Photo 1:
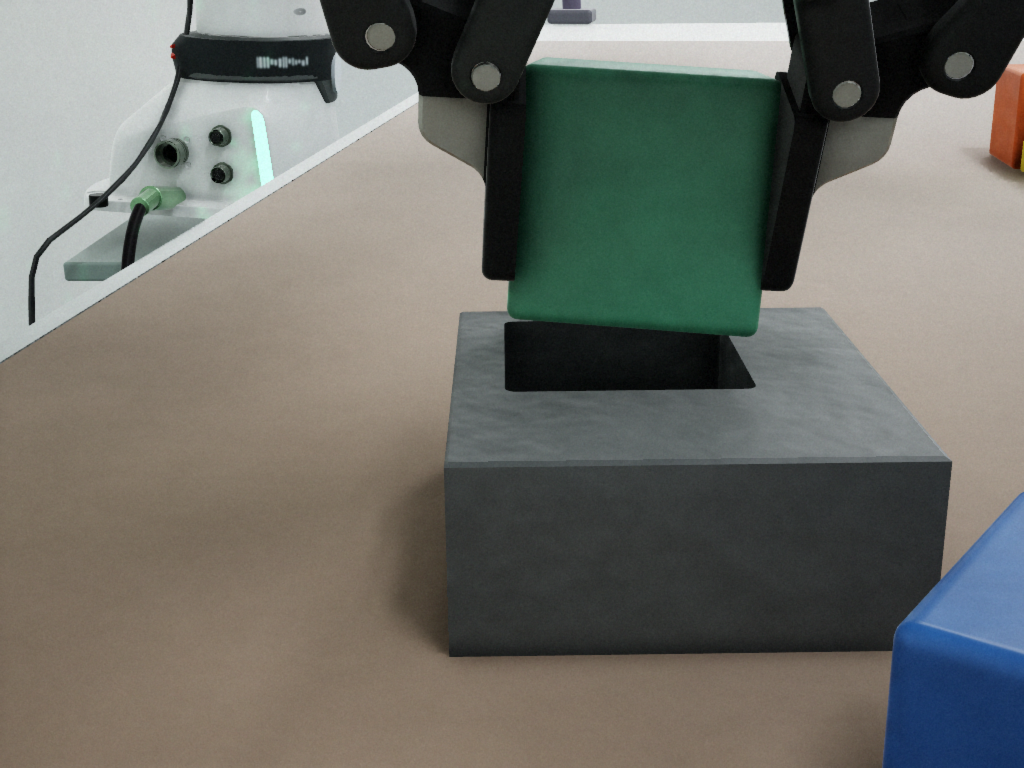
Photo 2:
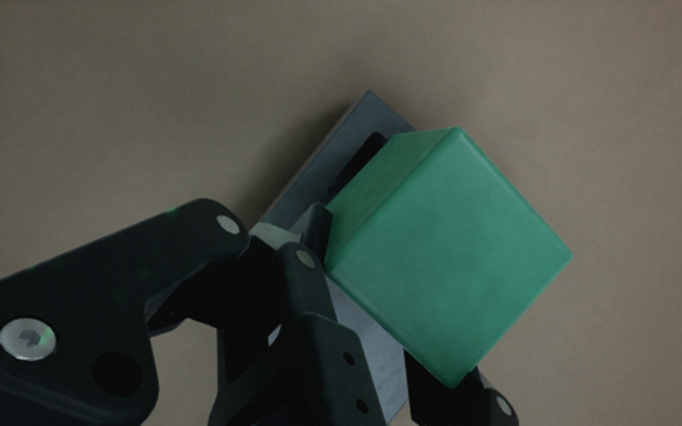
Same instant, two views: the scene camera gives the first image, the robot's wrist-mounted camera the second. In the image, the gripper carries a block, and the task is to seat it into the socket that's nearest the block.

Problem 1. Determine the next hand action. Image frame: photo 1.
Swing the block's rear end 4° left and 4° toward the camera, pivoting on its leading end. Turn it 5° counterclockwise, as seen from its rear end. Move the block 2 mm left and 1 mm toward the camera. Then guide it straight in.

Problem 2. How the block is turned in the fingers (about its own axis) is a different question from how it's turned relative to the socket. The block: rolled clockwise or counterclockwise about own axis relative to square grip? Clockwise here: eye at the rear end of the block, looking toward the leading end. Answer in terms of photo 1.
clockwise

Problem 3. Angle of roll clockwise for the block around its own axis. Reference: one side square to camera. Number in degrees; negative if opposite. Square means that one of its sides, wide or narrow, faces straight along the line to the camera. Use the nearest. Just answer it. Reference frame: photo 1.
-1
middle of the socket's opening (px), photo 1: [620, 352]
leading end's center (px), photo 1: [630, 304]
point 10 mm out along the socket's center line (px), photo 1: [621, 307]
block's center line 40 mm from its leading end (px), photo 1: [646, 115]
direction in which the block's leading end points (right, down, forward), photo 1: [-0.06, 0.96, 0.26]
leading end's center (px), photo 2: [395, 232]
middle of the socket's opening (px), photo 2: [383, 226]
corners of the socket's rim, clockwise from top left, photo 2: [375, 129], [475, 215], [392, 318], [287, 237]
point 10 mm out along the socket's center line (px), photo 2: [389, 230]
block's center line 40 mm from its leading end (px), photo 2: [441, 255]
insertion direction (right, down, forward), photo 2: [-0.12, -0.12, 0.99]
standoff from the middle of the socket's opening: 11 mm
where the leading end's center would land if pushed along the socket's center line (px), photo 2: [388, 228]
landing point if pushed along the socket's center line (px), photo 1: [629, 351]

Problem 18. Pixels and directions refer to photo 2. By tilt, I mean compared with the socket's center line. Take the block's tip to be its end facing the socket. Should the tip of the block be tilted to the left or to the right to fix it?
The tip should be tilted to the right.

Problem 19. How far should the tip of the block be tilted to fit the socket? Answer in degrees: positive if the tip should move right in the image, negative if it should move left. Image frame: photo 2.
+5°
